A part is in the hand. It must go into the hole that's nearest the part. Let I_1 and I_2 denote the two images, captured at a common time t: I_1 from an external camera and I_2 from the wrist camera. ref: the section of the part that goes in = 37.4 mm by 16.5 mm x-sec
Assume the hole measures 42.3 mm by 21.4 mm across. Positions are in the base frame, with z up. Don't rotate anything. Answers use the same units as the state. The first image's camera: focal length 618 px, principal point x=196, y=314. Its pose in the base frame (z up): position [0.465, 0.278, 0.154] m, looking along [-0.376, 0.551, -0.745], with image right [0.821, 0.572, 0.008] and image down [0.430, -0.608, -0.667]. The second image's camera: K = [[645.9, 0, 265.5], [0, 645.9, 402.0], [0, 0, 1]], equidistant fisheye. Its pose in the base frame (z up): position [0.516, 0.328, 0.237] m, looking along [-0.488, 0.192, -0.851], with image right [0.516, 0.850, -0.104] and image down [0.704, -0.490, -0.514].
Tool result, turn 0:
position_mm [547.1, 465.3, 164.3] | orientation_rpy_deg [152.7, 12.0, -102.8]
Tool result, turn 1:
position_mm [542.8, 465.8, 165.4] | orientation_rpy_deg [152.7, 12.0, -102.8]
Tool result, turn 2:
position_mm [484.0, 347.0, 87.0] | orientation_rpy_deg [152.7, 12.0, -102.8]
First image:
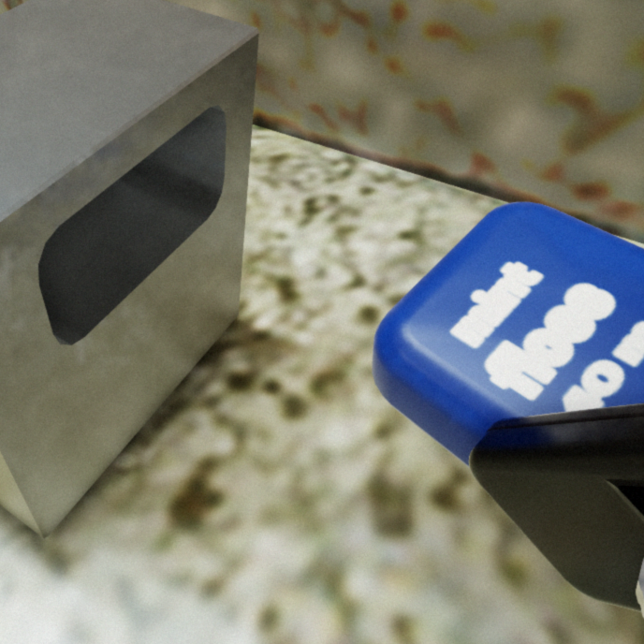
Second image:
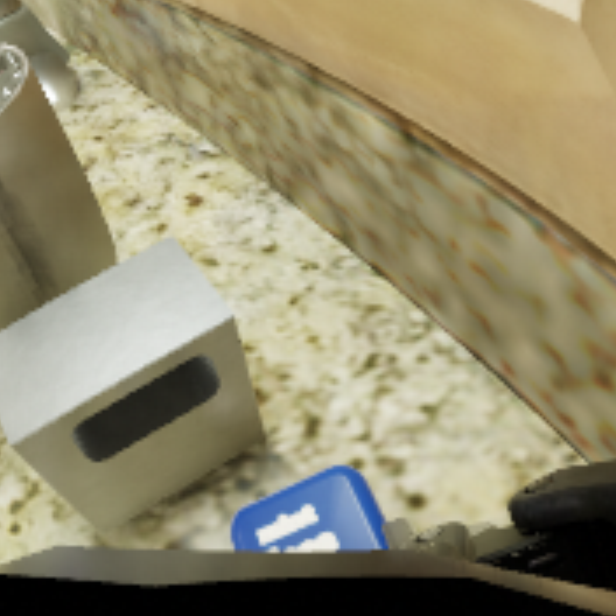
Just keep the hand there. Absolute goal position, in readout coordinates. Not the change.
[484.0, 347.0, 87.0]
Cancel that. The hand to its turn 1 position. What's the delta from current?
[58.8, 118.8, 78.4]
